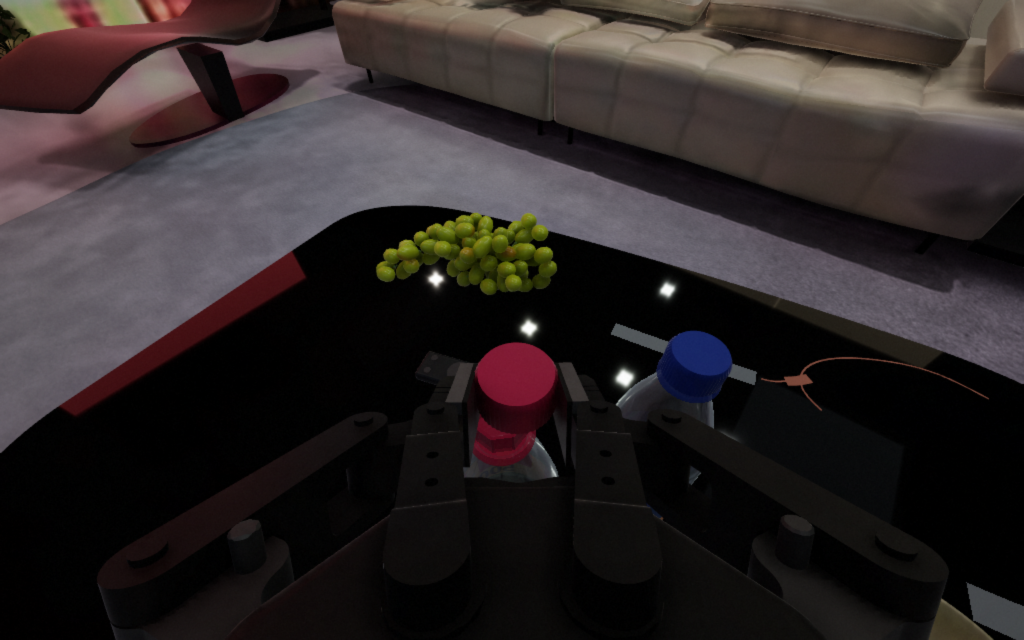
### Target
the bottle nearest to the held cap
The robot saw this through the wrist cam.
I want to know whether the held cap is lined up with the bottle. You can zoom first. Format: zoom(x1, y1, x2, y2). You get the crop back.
zoom(440, 340, 610, 510)
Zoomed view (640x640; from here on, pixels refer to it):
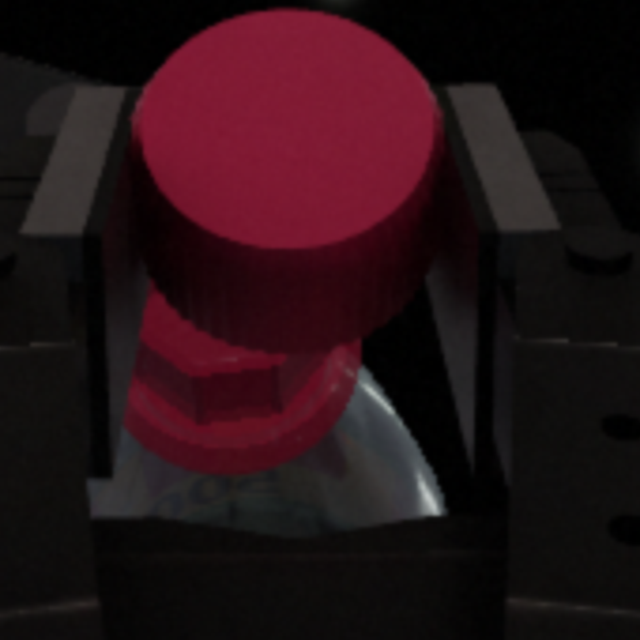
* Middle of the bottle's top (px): (224, 276)
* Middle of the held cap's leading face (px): (287, 215)
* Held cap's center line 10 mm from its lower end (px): (287, 158)
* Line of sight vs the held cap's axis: 33°
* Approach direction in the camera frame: [0.02, 0.67, 0.74]
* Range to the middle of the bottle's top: 17.8 cm
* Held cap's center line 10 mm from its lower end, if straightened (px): (286, 160)
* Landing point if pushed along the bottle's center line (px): (290, 323)
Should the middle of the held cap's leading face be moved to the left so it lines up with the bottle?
Yes
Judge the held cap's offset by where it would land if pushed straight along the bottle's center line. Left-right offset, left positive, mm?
-7.1 mm
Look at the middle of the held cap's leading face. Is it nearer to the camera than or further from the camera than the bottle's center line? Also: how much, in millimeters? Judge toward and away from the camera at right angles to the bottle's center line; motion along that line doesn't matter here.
Nearer, 6.4 mm
